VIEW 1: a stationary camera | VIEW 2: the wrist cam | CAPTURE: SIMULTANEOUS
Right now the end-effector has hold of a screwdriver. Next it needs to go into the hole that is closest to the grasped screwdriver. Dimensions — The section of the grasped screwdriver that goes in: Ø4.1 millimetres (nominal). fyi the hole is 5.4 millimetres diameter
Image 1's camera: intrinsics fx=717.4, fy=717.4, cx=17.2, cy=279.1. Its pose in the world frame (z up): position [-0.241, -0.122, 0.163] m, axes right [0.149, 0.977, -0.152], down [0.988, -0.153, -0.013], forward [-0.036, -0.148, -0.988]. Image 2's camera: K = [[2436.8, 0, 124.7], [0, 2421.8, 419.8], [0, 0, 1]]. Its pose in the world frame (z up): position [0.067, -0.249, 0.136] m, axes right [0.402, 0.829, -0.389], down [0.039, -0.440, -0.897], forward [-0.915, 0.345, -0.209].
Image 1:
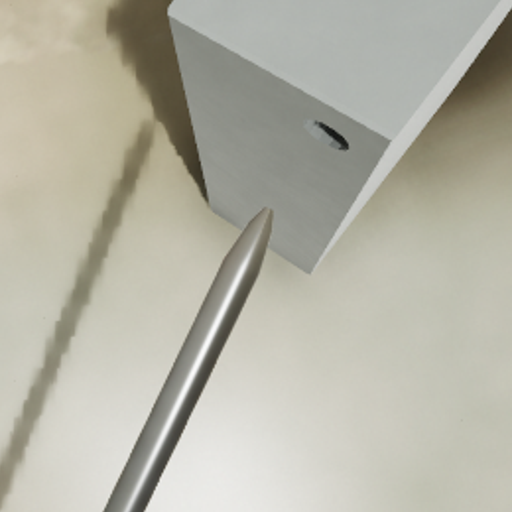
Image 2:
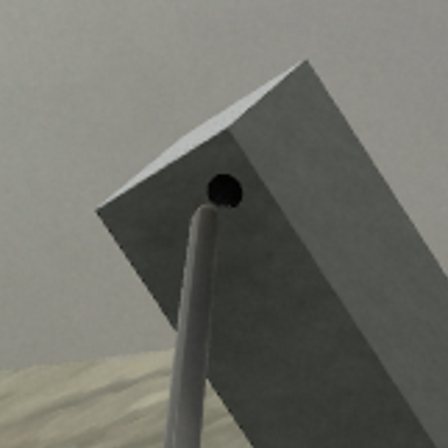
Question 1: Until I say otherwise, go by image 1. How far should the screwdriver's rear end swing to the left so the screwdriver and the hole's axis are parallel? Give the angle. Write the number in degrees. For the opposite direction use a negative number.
11.3
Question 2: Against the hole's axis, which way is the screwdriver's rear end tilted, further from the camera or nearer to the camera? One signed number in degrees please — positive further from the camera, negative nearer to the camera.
8.4
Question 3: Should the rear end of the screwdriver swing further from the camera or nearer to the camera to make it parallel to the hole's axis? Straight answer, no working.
Nearer
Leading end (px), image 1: (269, 208)
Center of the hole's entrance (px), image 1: (325, 134)
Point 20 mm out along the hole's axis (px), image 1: (207, 292)
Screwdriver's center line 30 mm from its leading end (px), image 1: (148, 458)
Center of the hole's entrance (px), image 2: (224, 191)
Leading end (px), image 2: (206, 208)
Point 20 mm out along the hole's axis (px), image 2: (186, 228)
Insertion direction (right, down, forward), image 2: [0.30, -0.34, 0.89]
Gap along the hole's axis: 9.4 mm
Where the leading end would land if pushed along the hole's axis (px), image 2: (224, 191)
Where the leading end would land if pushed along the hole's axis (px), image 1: (325, 134)
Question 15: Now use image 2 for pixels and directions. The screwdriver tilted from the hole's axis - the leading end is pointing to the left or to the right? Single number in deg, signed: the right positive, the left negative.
-14.0
